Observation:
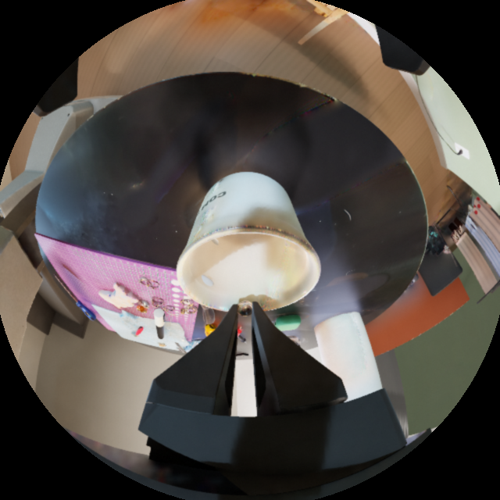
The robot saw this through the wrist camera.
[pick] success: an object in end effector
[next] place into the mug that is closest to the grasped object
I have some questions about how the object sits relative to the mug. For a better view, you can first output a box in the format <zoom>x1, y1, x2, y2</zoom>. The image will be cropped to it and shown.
<zoom>150, 170, 370, 390</zoom>
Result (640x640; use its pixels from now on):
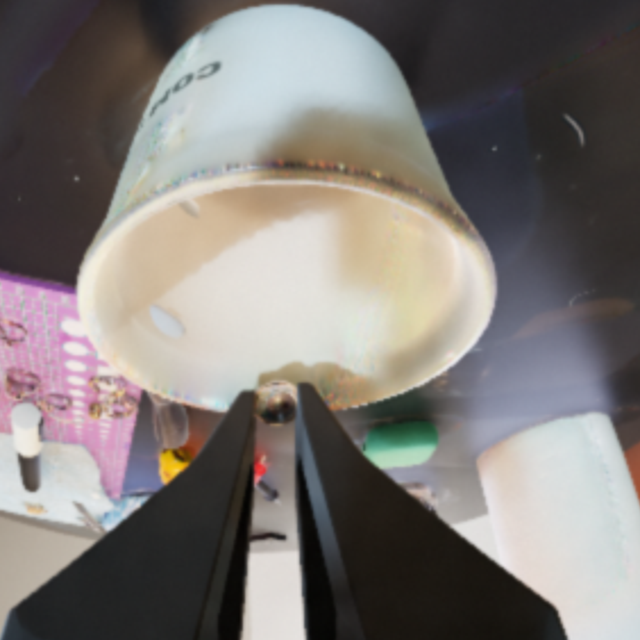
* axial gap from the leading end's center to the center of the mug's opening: 2.9 mm
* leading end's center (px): (277, 401)

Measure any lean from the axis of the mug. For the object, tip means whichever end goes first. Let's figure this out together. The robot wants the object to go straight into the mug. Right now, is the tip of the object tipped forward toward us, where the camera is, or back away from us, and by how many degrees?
Back away from us, 23 degrees.

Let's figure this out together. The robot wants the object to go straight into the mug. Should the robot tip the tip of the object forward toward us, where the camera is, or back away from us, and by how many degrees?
Forward toward us, 23 degrees.
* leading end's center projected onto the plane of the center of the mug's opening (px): (276, 389)

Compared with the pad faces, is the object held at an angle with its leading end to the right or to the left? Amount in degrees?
Hard to tell from this view: somewhere between 39° left and 13° right. I'd look again from closer, or from another side.
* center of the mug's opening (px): (283, 334)

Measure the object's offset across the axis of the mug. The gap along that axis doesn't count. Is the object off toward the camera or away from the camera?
away from the camera

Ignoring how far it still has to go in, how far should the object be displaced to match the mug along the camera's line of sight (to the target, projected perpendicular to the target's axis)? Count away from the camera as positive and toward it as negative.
-22.9 mm
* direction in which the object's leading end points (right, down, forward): [-0.05, -0.40, 0.91]
